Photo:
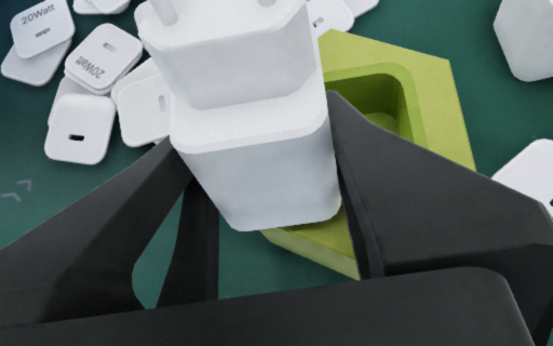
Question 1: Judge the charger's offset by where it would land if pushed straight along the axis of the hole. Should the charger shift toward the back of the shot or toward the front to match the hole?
Toward the back

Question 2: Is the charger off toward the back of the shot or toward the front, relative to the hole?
Toward the front

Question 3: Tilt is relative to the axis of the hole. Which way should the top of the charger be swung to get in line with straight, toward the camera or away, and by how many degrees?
Toward the camera, 8°

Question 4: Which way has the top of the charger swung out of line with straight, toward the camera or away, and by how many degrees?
Away from the camera, 8°

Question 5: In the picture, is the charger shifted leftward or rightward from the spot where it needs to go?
It's shifted leftward.
